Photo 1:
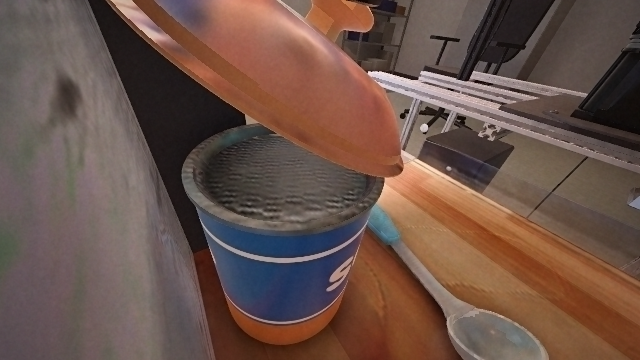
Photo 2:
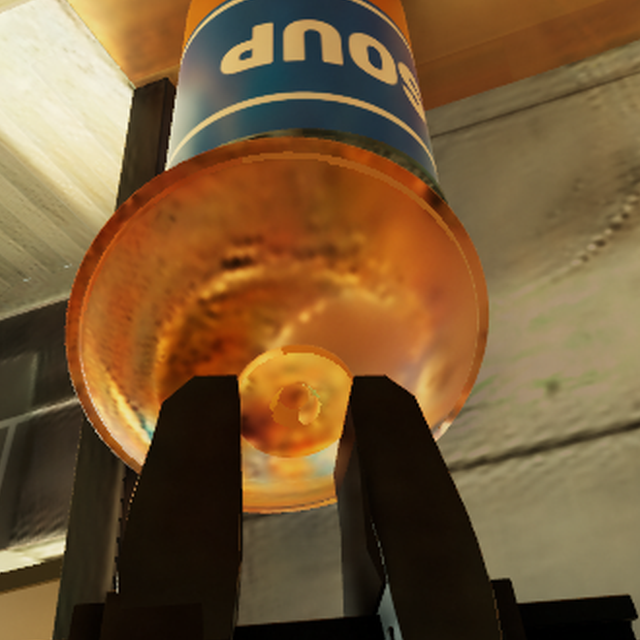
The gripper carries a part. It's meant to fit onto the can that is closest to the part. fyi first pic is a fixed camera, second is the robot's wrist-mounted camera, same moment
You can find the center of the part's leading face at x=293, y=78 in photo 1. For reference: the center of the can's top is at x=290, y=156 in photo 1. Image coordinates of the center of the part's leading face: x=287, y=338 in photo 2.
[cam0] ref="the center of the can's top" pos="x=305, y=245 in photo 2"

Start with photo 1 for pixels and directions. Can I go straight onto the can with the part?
No. Swing the part's back end 28 deg left, pivoting on its leading end. Shift the part 4.2 mm towards the camera. Then push it straight on.
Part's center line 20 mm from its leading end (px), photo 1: x=332, y=8
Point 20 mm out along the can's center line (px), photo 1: x=291, y=98
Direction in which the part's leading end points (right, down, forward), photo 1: [-0.56, 0.69, 0.46]
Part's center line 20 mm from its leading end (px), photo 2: x=294, y=394
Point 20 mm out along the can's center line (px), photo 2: x=307, y=319
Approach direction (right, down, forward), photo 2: [-0.10, -0.73, 0.68]
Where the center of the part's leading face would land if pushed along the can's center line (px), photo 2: x=286, y=243
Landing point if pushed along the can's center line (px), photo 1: x=291, y=151
